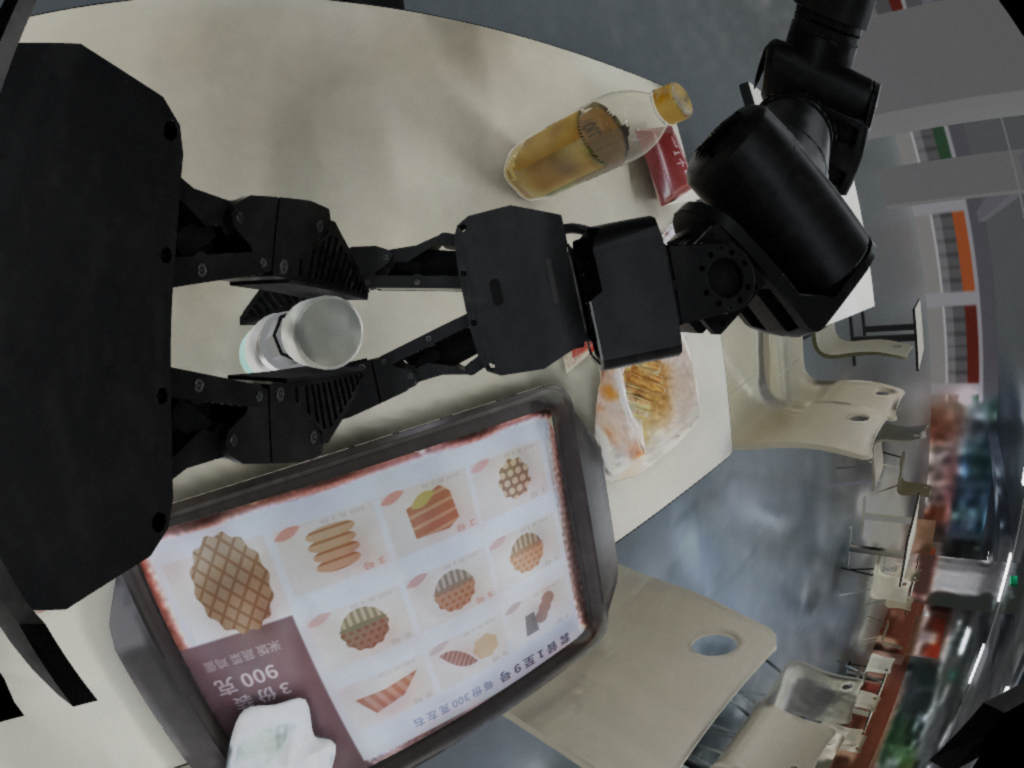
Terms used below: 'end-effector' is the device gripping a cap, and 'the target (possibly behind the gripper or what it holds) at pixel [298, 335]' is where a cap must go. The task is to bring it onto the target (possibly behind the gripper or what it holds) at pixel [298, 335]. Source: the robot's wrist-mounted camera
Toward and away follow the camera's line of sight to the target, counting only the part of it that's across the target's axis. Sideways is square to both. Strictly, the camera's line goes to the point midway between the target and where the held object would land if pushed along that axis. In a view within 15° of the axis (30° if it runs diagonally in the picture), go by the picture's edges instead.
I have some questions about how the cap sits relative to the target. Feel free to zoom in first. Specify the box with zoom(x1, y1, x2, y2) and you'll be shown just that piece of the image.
zoom(250, 250, 380, 380)
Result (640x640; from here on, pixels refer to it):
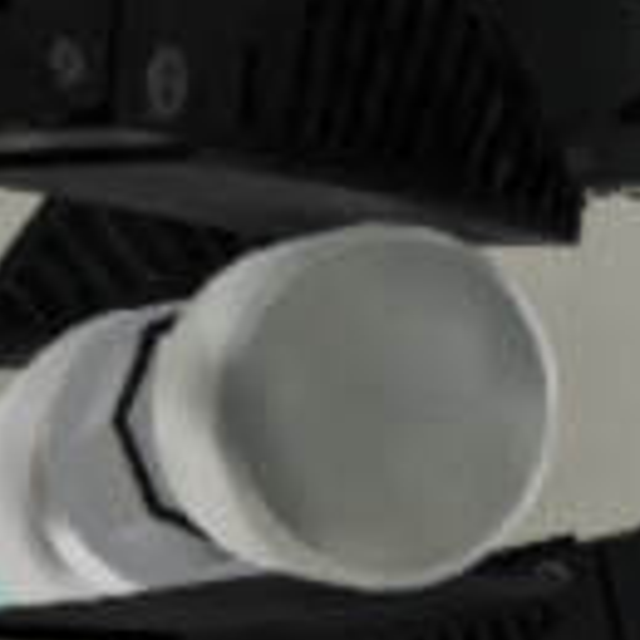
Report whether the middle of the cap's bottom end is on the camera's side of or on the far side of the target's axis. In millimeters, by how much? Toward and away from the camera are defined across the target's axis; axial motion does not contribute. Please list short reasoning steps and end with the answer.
Leading end at (310, 407), target at (240, 419)
Gap along the axis ≈ 7.3 mm
Pushed straight on, it lands at (291, 417)
Its miss has a component of 47.7 px away from the camera
Scale that way ≈ 10.16 px/mm
Offset = 47.7 / 10.16 = 4.7 mm
Answer: 4.7 mm to the far side
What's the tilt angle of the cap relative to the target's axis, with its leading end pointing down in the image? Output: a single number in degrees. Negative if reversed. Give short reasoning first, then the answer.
Leading end at (310, 407)
20 mm back along its center line: (375, 406)
If it were straight, that would be at (369, 377)
The difference has a component of 28.3 px down in the image
At about 11.85 px/mm, that's 28.3 / 11.85 = 2.4 mm
Its rear end leans asin(2.4 / 20) = 7° that way, so its leading end points up in the image
Answer: -7
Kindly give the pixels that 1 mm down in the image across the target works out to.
10.6
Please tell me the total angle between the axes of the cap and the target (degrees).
7
